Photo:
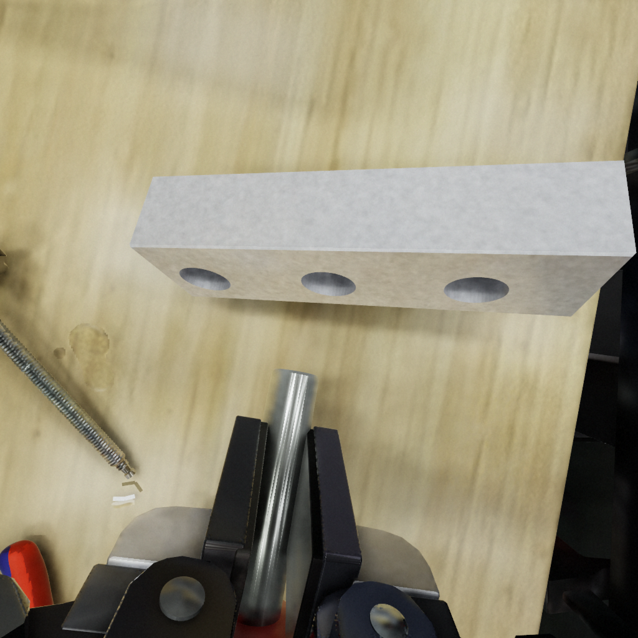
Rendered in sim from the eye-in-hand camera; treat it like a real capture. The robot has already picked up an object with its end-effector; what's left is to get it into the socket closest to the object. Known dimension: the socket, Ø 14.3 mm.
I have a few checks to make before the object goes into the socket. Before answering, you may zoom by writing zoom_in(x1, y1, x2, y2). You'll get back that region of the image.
zoom_in(130, 210, 520, 600)
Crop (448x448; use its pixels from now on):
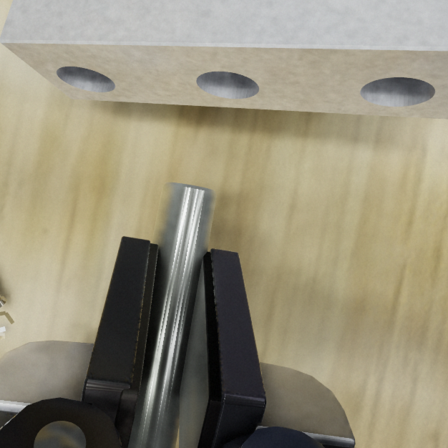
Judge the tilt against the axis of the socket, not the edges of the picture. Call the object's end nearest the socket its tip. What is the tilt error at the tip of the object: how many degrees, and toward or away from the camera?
6° toward the camera
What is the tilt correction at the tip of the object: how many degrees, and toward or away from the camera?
6° away from the camera
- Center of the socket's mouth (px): [227, 85]
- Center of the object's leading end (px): [190, 186]
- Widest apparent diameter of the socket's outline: 63 px
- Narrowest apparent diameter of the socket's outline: 26 px
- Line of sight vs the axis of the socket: 66°
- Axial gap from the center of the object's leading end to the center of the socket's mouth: 24.5 mm
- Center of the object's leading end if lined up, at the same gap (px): [211, 192]
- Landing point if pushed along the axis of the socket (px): [208, 77]
